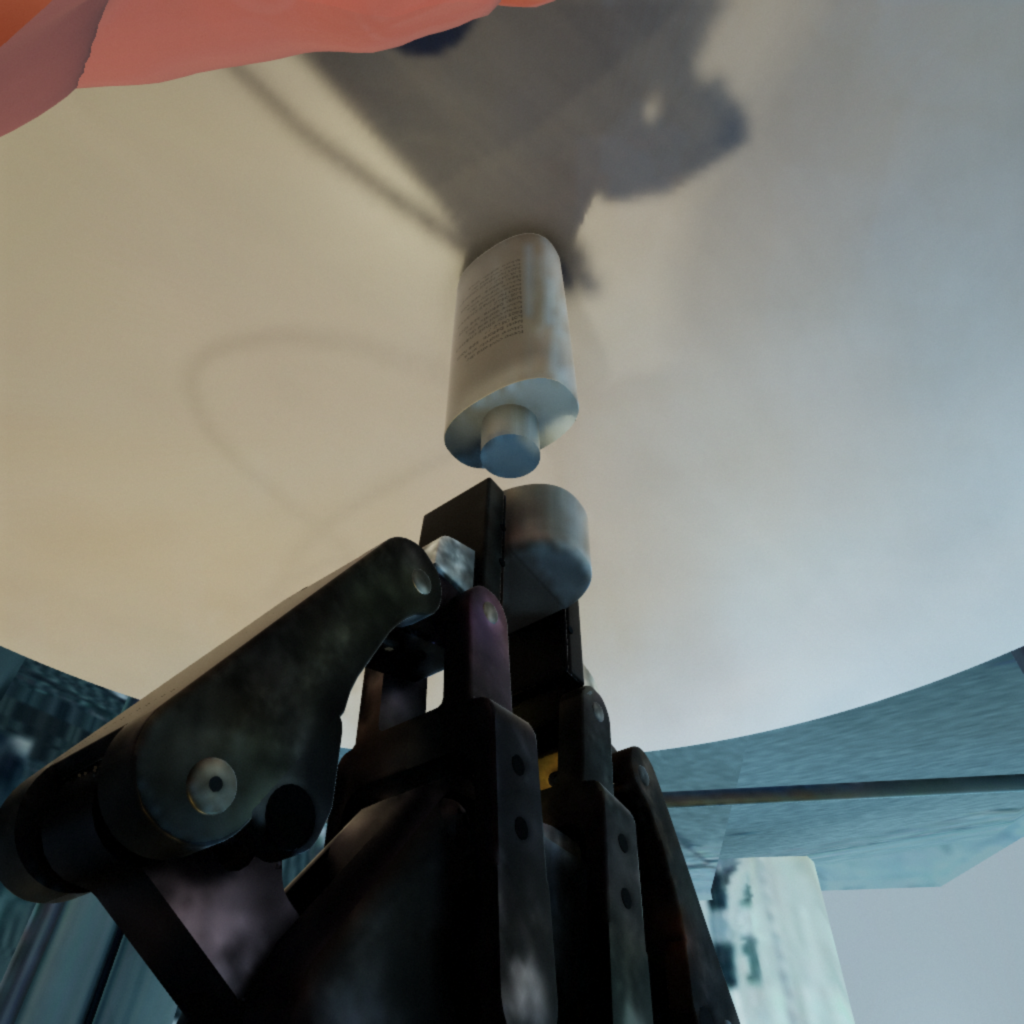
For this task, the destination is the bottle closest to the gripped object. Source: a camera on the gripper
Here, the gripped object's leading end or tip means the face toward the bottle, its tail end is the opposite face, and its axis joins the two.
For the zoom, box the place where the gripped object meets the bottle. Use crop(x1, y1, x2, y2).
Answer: crop(380, 390, 600, 610)
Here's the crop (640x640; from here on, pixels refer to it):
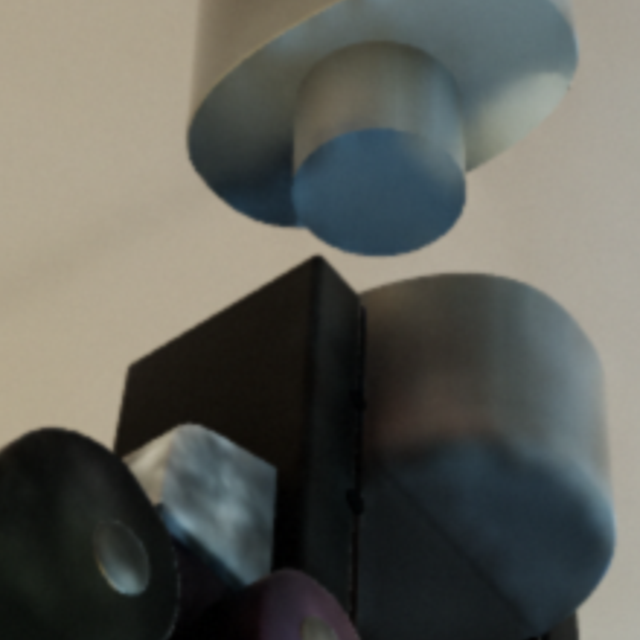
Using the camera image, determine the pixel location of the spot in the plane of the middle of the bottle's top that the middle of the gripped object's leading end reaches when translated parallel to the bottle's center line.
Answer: (361, 178)
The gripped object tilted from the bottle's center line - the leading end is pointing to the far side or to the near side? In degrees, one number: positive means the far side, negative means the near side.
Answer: +8
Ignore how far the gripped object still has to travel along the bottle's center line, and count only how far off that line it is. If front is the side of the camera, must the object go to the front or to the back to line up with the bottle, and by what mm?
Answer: To the back, 2.3 mm.
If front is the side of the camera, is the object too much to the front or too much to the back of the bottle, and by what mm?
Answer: Too much to the front, 2.3 mm.
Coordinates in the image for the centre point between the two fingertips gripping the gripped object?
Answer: (356, 448)
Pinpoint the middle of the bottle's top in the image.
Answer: (379, 195)
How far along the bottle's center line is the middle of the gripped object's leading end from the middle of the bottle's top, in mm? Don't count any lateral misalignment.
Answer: 33.5 mm
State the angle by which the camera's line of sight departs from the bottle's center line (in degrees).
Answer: 43°
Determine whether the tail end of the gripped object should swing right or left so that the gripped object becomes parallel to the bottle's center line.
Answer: Right
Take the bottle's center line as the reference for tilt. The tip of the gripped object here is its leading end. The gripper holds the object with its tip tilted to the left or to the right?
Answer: The tip is tilted to the right.
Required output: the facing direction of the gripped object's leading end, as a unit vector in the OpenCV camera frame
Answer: [0.04, -0.64, 0.77]
